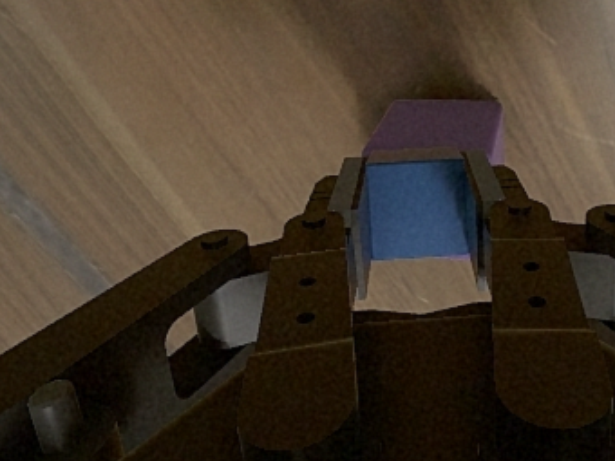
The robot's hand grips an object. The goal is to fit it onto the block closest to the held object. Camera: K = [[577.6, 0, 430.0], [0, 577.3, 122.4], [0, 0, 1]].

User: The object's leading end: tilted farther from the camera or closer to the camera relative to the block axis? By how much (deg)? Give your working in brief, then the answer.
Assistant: Leading end at (416, 189)
20 mm back along its center line: (417, 205)
If it were straight, that would be at (399, 230)
The difference has a component of 25.2 px closer to the camera
At about 3.04 px/mm, that's 25.2 / 3.04 = 8.3 mm
Its rear end leans asin(8.3 / 20) = 25° that way, so its leading end points farther from the camera
Final answer: Farther, 25°

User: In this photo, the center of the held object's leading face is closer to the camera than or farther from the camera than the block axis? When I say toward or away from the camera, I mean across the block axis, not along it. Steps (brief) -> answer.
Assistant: Leading end at (416, 189), block at (428, 209)
Gap along the axis ≈ 9.8 mm
Pushed straight on, it lands at (423, 172)
Its miss has a component of 32.1 px closer to the camera
Scale that way ≈ 2.62 px/mm
Offset = 32.1 / 2.62 = 12.3 mm
Final answer: Closer

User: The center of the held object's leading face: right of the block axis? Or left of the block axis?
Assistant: Left
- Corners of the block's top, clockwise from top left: (360, 151), (489, 156), (493, 264), (374, 255)
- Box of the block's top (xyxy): [360, 151, 493, 264]
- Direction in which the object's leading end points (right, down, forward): [-0.04, -0.09, 1.00]
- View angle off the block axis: 37°
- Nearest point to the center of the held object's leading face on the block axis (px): (421, 227)
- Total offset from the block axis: 13.4 mm
